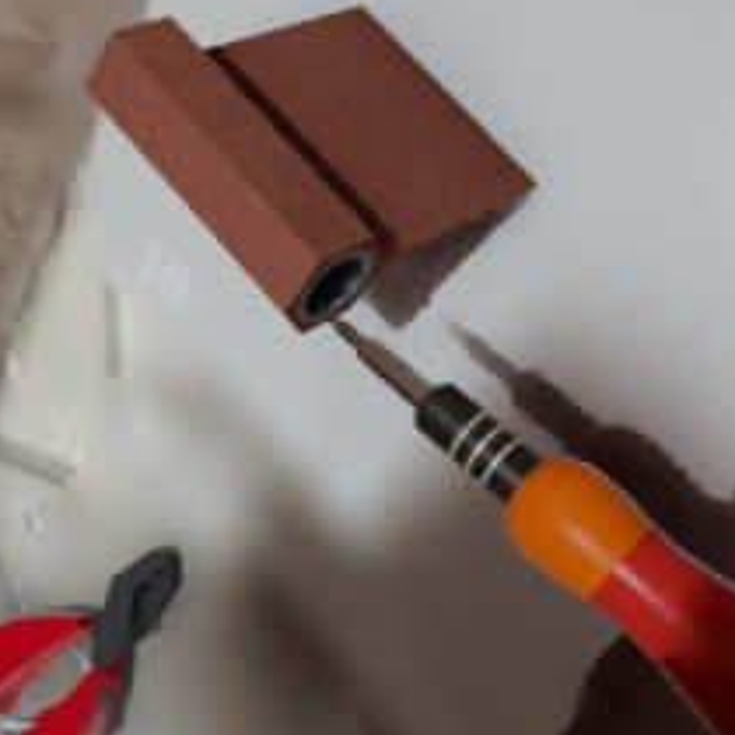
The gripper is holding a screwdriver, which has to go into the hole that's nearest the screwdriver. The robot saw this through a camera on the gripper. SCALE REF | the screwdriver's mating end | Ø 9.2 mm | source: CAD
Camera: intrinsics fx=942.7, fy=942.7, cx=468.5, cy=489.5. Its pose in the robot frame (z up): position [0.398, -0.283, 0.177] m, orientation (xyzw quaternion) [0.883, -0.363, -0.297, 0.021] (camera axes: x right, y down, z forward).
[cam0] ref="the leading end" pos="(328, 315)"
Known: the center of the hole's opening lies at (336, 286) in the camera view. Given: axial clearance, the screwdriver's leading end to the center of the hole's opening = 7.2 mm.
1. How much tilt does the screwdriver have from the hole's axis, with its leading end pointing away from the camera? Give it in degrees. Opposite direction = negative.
2
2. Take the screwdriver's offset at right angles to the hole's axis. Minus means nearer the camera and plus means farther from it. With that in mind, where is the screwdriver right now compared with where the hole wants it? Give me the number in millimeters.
-9.8 mm
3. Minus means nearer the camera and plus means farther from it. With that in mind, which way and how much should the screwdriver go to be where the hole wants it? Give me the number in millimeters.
+9.8 mm
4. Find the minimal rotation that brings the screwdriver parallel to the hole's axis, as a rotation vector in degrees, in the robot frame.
[-3, 0, -7]
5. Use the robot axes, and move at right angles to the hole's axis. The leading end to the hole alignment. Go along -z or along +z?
-z
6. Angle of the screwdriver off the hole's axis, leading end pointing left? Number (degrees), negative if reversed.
8
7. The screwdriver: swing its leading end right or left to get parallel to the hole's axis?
right
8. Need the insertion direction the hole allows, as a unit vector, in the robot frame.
[0.00, 1.00, 0.00]
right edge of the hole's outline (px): (365, 260)
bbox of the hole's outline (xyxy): [304, 257, 366, 315]
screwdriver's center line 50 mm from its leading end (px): (568, 518)
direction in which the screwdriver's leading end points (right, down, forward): [-0.74, -0.64, 0.21]
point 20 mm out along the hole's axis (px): (411, 370)
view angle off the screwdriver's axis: 65°
